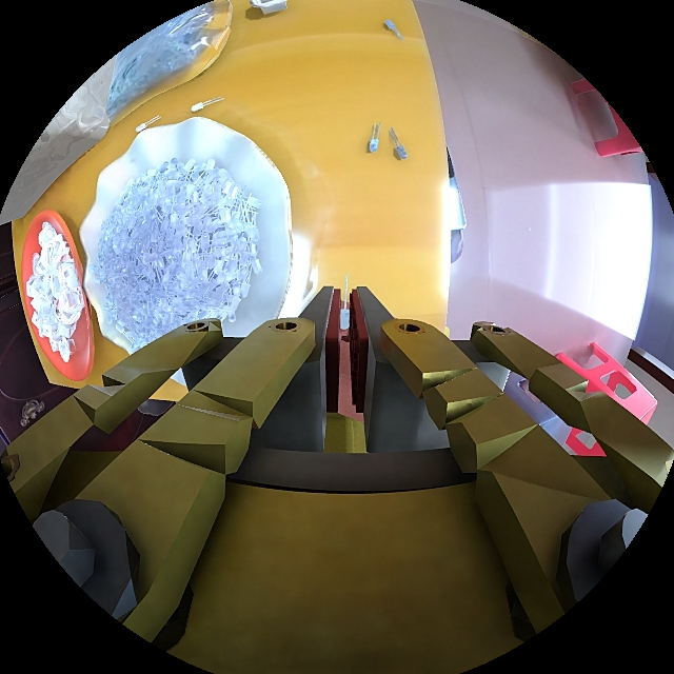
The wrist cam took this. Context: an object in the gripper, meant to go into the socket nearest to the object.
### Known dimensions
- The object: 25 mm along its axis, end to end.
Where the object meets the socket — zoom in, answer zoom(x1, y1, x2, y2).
zoom(270, 250, 410, 390)
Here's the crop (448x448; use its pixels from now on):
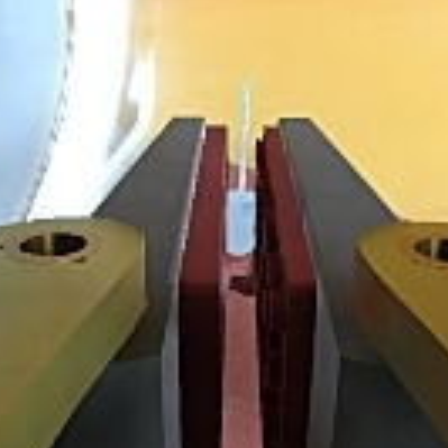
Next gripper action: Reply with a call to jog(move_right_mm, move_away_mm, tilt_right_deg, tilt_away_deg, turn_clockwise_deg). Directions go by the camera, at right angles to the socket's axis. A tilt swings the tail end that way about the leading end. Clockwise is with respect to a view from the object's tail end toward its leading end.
jog(1.9, 6.4, 2, -24, 0)
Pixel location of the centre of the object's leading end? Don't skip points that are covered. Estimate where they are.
(238, 254)
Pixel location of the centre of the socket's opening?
(249, 277)
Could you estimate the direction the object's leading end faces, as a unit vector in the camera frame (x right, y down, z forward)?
[-0.03, 0.92, 0.39]
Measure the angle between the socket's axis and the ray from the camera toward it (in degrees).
43
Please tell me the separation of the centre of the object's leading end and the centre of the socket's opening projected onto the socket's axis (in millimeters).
11.2
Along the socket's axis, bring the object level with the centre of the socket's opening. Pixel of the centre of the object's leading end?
(234, 306)
